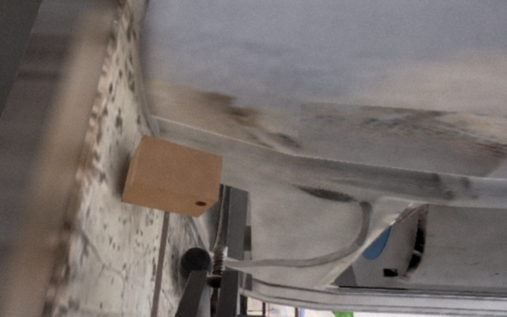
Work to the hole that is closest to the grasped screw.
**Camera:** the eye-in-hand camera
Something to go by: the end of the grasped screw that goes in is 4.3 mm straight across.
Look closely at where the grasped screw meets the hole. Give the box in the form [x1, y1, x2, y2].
[150, 187, 280, 317]
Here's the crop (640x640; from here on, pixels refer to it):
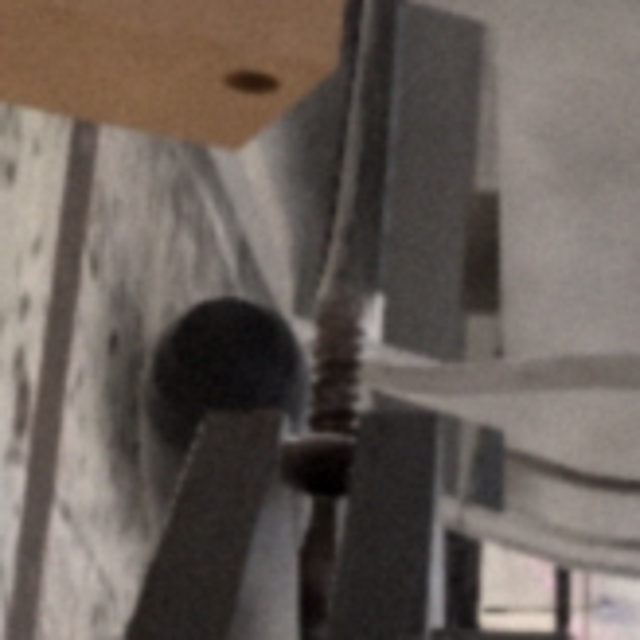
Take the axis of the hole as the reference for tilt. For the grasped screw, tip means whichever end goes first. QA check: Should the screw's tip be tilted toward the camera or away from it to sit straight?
The tip should be tilted 7.9° toward the camera.
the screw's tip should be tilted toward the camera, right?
yes
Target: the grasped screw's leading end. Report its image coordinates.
(342, 290)
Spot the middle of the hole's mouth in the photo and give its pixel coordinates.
(251, 82)
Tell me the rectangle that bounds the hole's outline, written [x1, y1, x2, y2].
[222, 71, 280, 93]
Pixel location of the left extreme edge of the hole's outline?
(222, 79)
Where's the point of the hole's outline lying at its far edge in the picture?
(251, 93)
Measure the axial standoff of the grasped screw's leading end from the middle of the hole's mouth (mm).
18.8
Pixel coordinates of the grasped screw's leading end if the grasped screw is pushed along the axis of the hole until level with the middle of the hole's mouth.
(360, 84)
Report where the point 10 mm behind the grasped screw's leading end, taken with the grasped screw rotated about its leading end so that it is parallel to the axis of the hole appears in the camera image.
(331, 409)
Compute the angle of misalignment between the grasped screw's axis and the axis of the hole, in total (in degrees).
7.9
